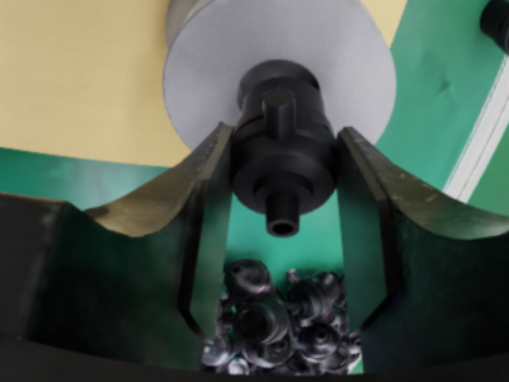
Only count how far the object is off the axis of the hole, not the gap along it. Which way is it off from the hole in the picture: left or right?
Right
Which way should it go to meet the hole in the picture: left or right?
Left
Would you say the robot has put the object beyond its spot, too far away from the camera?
Yes
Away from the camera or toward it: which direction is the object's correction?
Toward the camera.
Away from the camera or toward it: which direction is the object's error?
Away from the camera.
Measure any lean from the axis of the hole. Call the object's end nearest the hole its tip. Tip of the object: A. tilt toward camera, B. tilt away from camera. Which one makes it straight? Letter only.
B
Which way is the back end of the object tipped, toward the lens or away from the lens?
Away from the lens
